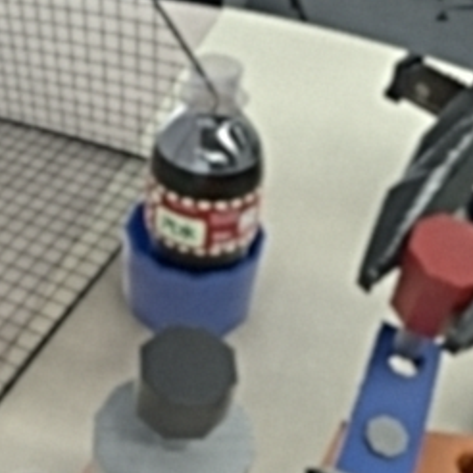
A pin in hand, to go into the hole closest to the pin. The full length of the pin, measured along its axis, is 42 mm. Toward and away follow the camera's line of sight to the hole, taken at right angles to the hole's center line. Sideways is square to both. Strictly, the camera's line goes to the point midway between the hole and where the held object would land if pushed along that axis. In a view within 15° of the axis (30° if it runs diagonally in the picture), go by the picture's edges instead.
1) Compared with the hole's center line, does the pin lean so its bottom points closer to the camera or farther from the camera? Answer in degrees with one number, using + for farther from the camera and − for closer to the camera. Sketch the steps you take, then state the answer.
If it were straight, the pin would be seen about 43° from end-on
It's seen about 34° from end-on
Its upper end leans 43 - 34 = 9° closer to the camera, so its bottom points farther from the camera
=> +9
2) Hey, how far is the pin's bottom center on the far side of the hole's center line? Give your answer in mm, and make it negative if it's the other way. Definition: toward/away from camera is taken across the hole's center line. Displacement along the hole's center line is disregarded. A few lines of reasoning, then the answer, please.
Bottom at (403, 354), hole at (406, 358)
Gap along the axis ≈ 2.7 mm
Pushed straight in, it lands at (400, 361)
Its miss has a component of 5.5 px closer to the camera
Scale that way ≈ 2.91 px/mm
Offset = 5.5 / 2.91 = 1.9 mm
=> -1.9
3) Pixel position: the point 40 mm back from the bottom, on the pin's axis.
(450, 254)
